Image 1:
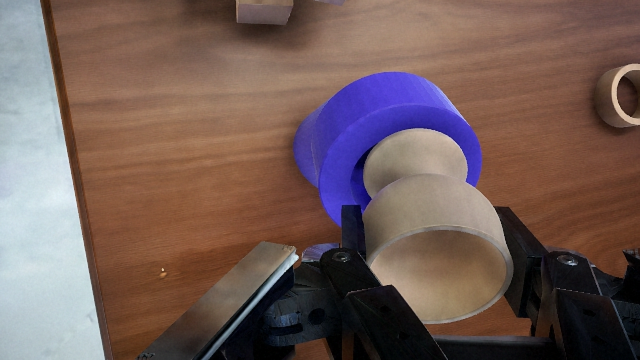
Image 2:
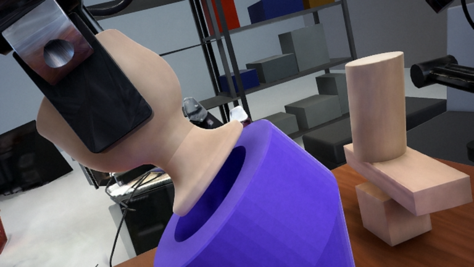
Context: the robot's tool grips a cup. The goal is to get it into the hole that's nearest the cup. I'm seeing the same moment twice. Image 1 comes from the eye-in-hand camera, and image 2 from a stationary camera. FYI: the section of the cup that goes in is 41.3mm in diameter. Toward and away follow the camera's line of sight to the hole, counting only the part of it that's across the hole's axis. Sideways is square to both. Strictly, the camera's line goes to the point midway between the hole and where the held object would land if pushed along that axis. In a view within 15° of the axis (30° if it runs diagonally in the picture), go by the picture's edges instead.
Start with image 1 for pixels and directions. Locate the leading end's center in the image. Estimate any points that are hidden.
(413, 170)
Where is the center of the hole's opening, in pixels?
(400, 179)
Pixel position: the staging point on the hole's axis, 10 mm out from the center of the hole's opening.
(407, 193)
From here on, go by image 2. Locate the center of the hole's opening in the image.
(209, 191)
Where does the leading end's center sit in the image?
(213, 170)
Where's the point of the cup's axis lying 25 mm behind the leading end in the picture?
(157, 133)
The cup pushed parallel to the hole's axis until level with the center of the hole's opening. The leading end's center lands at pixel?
(222, 177)
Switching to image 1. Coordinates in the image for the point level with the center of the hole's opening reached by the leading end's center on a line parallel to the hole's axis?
(410, 164)
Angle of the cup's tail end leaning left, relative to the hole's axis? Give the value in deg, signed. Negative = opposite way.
9.0
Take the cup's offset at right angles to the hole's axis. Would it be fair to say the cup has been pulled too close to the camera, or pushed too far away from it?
pulled
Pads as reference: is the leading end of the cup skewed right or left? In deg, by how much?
Right, 0.2°
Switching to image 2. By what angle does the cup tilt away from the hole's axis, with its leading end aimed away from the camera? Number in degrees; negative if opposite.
-8.8
